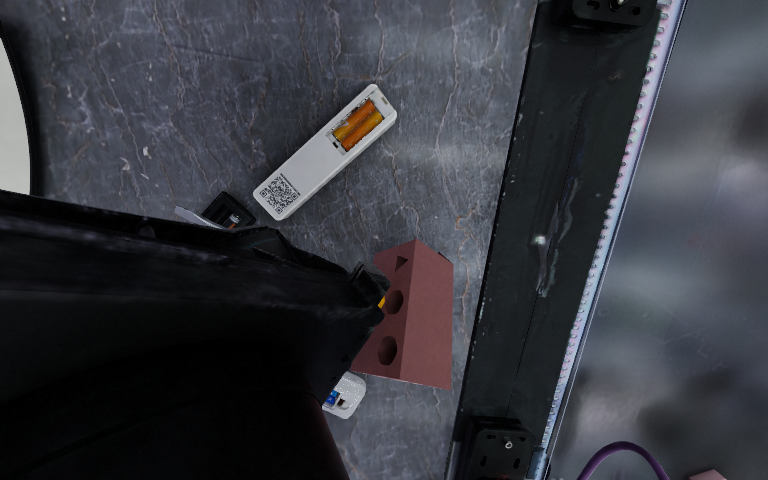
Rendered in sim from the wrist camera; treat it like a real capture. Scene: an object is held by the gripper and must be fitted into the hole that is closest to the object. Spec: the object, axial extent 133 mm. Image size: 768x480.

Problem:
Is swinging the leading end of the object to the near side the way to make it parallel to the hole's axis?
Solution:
No
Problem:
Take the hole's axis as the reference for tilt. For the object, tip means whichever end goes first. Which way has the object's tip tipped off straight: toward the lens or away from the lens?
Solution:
Toward the lens, by 11°.
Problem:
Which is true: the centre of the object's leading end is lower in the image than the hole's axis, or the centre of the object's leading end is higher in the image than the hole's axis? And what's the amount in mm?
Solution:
4.1 mm lower
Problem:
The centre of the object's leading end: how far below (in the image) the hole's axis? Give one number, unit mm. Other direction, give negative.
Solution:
4.1
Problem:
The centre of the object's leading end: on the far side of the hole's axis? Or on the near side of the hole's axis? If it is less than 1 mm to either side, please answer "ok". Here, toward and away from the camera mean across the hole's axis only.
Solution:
Far side
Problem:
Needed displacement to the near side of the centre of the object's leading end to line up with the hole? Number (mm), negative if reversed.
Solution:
6.4
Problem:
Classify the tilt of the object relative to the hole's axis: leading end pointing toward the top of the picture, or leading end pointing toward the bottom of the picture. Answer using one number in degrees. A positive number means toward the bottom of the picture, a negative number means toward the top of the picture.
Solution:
1
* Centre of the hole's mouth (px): [394, 302]
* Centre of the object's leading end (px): [381, 303]
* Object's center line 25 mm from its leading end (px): [352, 289]
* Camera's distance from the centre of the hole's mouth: 17.6 cm
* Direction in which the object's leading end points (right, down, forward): [0.81, 0.47, 0.36]
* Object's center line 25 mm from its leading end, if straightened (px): [354, 291]
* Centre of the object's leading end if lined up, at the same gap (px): [389, 299]
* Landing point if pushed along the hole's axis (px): [386, 305]
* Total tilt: 11 deg
